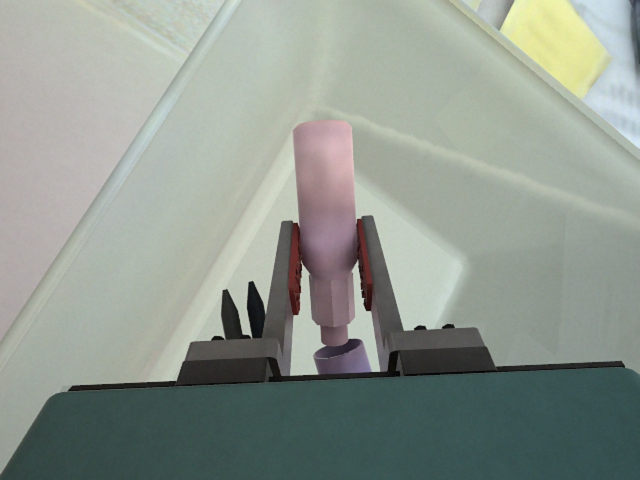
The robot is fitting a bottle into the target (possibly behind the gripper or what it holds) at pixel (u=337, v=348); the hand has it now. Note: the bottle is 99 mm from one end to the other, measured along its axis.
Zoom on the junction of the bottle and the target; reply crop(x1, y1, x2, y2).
crop(270, 250, 440, 420)
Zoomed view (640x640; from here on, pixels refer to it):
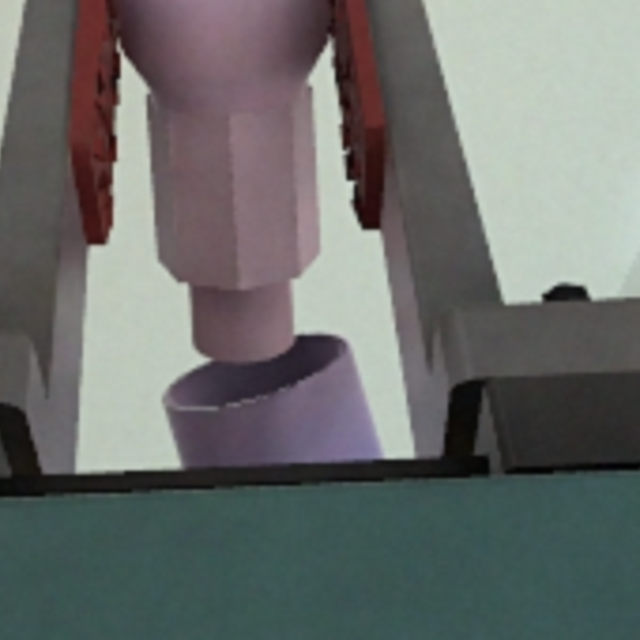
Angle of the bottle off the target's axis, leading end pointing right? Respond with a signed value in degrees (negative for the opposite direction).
-12.4
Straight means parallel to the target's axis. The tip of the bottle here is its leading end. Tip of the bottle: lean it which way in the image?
Right
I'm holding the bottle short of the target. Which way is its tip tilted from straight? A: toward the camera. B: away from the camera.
B
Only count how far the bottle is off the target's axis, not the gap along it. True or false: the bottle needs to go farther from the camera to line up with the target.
True
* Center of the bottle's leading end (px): [243, 338]
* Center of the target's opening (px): [255, 370]
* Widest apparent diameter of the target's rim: 174 px
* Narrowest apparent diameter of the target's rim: 49 px
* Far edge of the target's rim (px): [249, 348]
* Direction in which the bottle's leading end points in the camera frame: [0.06, 0.98, 0.17]
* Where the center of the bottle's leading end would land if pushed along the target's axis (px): [256, 381]
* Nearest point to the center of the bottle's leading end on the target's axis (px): [243, 328]
